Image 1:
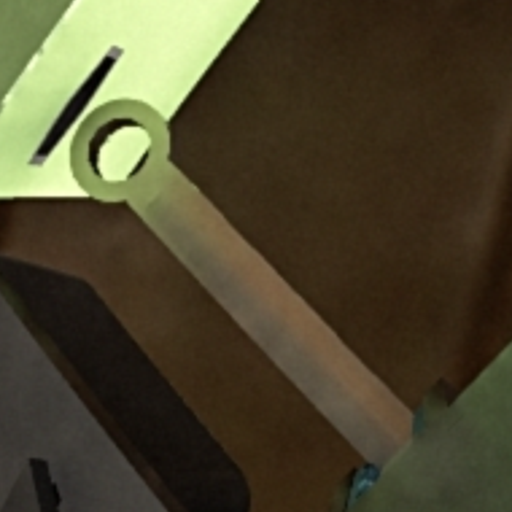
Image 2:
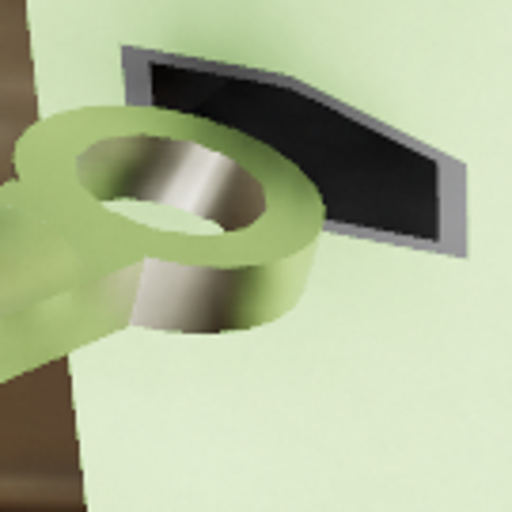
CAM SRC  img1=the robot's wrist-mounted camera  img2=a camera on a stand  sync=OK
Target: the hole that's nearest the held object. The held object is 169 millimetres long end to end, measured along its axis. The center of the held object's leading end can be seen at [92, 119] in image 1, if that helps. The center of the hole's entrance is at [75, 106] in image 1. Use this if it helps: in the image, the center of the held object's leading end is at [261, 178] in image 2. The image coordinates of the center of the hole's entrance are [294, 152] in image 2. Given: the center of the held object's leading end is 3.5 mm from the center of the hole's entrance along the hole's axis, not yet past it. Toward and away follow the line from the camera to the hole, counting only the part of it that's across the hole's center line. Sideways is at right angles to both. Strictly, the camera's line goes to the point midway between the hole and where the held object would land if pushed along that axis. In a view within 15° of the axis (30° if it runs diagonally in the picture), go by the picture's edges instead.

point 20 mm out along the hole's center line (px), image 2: [90, 342]
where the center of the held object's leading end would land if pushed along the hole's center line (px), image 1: [75, 106]

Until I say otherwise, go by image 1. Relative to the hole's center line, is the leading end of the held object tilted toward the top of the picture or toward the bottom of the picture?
up

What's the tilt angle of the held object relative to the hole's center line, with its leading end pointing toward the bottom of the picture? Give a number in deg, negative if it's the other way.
-8
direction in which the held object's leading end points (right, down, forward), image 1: [-0.69, -0.69, 0.21]
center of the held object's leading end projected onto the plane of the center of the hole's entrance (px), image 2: [295, 147]
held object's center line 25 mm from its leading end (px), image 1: [189, 225]
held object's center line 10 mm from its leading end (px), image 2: [144, 224]
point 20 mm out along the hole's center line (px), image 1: [172, 181]

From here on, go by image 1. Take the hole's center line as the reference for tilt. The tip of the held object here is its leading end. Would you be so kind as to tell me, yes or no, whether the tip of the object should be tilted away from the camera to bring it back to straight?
No

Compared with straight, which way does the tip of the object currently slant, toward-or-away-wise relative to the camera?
Away from the camera

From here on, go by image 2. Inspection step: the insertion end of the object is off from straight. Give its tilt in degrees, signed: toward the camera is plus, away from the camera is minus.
-9°

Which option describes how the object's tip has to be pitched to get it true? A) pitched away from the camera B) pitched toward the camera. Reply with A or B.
B
